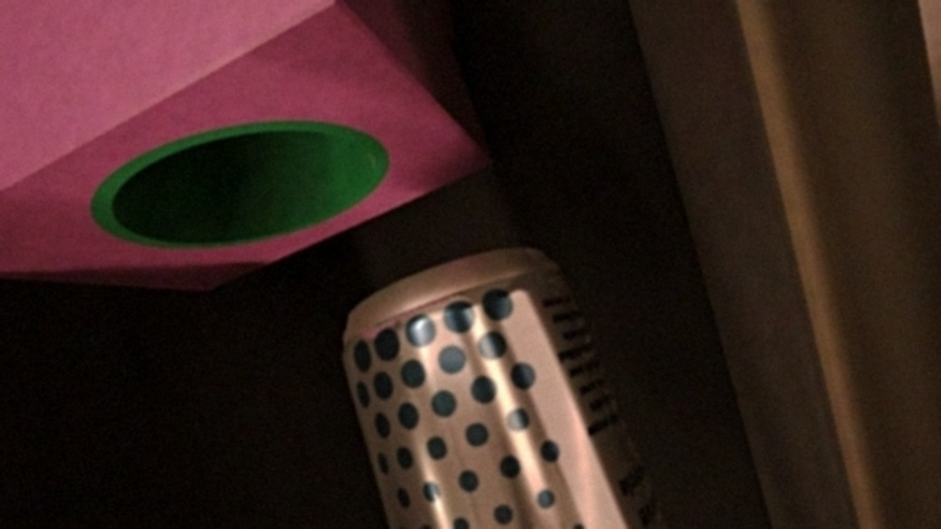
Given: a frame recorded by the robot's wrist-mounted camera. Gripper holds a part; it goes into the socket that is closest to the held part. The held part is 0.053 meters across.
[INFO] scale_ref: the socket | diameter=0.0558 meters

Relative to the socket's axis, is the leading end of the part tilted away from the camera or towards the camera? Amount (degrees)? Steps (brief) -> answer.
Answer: If it were straight, the part would be seen about 80° from end-on
It's seen about 79° from end-on
Its tail end leans 80 - 79 = 1° towards the camera, so its leading end points away from the camera
Answer: 1 deg away
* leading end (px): (446, 285)
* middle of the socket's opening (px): (256, 195)
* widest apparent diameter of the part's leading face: 207 px
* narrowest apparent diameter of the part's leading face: 40 px
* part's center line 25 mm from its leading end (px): (482, 392)
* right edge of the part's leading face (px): (539, 257)
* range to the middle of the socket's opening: 13.5 cm
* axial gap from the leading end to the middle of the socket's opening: 33.1 mm
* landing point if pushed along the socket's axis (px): (402, 156)
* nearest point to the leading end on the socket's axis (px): (294, 333)
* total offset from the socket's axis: 34.7 mm
